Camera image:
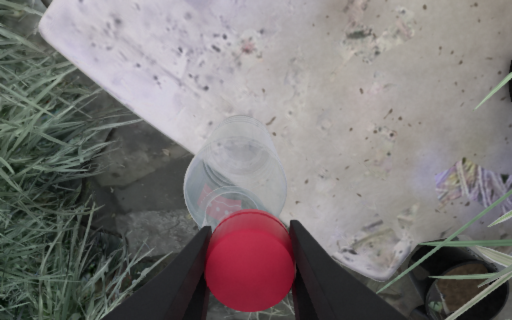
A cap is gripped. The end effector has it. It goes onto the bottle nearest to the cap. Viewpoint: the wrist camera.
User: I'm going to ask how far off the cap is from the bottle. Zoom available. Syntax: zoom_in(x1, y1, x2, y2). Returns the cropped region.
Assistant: zoom_in(160, 140, 340, 320)
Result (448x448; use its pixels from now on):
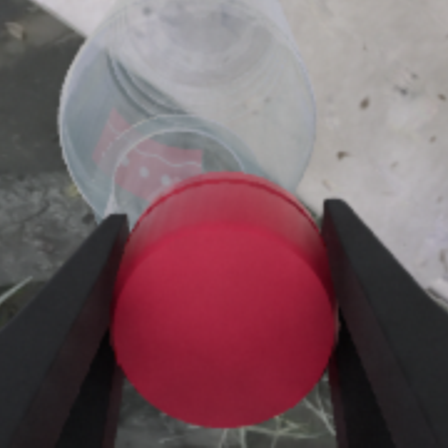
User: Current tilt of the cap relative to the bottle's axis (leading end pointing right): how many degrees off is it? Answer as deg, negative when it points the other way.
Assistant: 2
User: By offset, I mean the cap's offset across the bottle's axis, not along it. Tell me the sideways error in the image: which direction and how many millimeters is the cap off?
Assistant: Right, 8.6 mm
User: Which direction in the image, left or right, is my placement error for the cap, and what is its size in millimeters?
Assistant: Right, 8.6 mm
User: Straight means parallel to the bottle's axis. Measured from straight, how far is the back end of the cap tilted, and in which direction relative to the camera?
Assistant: 4°, toward the camera
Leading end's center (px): (225, 265)
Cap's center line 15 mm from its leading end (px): (224, 320)
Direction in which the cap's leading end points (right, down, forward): [0.00, -0.20, 0.98]
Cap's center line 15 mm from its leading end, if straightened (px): (226, 326)
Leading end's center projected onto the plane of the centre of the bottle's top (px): (225, 242)
